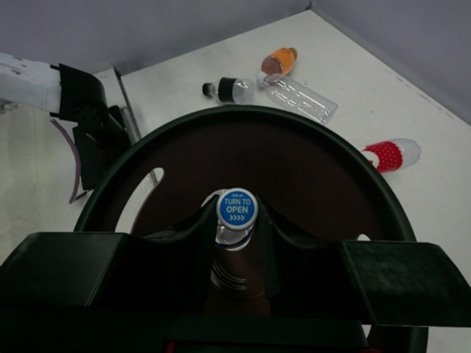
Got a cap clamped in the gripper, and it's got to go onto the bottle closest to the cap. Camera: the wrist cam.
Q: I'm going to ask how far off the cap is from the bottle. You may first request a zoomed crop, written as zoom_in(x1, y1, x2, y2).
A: zoom_in(200, 160, 300, 260)
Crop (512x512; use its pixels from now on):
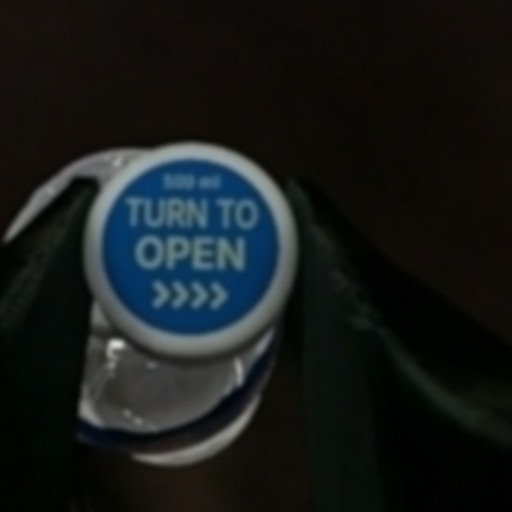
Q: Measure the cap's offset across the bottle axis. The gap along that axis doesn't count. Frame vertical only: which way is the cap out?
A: Toward the bottom
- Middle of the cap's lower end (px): (192,263)
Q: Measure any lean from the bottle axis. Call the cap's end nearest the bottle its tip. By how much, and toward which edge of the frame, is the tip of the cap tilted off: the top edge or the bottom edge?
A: 3° toward the top edge
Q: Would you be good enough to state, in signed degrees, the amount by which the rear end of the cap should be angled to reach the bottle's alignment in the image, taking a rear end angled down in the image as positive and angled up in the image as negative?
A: -3°
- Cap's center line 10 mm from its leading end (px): (190,250)
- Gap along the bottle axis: 4.6 mm
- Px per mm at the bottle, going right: 6.2
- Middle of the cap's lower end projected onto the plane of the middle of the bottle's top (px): (193,269)
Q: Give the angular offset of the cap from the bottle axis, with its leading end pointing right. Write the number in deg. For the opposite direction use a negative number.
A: -1
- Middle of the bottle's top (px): (110,227)
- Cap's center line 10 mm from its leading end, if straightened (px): (189,246)
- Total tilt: 3°
